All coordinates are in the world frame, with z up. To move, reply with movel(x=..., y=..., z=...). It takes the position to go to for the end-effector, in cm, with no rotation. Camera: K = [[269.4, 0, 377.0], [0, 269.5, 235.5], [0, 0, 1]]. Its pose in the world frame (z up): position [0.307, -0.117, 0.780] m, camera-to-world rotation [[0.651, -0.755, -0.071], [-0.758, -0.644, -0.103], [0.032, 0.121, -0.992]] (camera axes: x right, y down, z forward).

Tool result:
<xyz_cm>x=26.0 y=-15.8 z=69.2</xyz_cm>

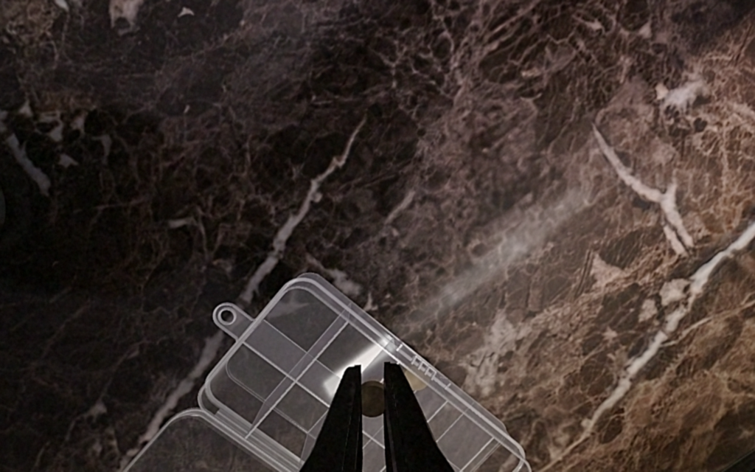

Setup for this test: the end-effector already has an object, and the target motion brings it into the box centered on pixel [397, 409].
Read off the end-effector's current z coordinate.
69.2 cm
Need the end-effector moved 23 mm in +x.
movel(x=28.3, y=-15.8, z=69.2)
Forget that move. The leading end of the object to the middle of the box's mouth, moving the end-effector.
movel(x=25.9, y=-17.2, z=68.8)
